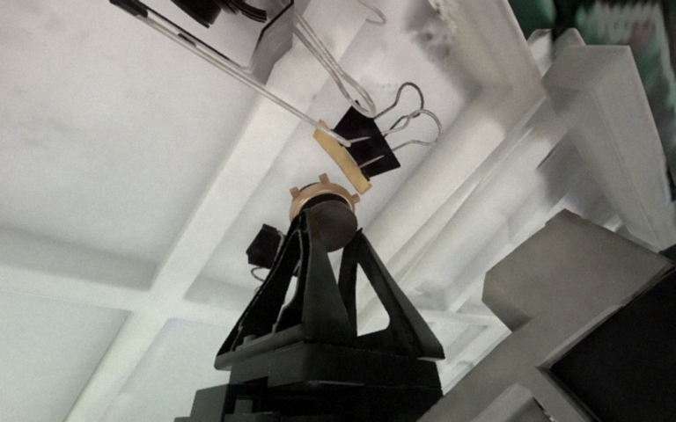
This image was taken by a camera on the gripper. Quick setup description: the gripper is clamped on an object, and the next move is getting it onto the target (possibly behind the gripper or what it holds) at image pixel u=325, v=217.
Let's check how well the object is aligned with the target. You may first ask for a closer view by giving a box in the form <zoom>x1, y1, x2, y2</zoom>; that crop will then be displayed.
<zoom>250, 150, 380, 280</zoom>
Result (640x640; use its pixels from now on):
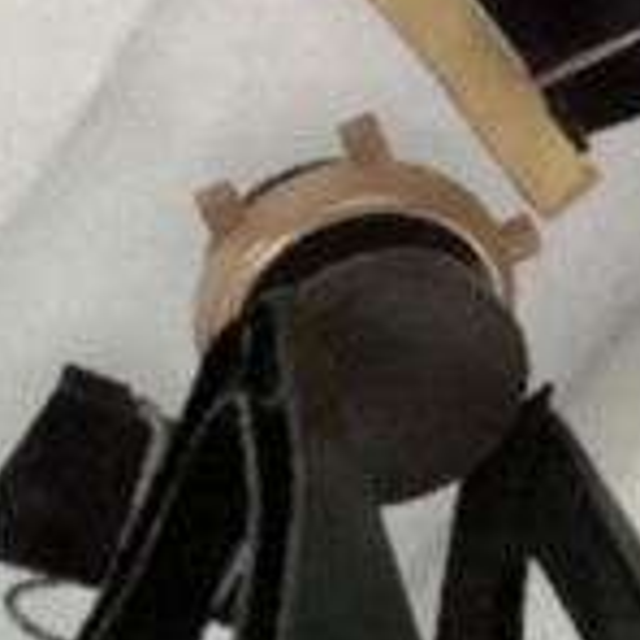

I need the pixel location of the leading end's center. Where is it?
(381, 366)

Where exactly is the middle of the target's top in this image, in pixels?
(368, 334)

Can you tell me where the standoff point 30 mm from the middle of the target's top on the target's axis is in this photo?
(441, 491)

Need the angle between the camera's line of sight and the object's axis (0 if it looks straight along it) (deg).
40

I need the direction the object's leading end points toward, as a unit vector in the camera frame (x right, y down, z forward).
[-0.30, -0.54, 0.79]

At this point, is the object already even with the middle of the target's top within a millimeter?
No

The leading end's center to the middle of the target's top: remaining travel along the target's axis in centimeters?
0.40 cm

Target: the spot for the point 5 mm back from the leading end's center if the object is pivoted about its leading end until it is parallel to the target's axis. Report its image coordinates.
(392, 390)

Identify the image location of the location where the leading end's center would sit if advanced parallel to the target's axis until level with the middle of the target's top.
(372, 348)

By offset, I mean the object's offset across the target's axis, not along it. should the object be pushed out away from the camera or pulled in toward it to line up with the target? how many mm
pulled in toward the camera, 2.3 mm
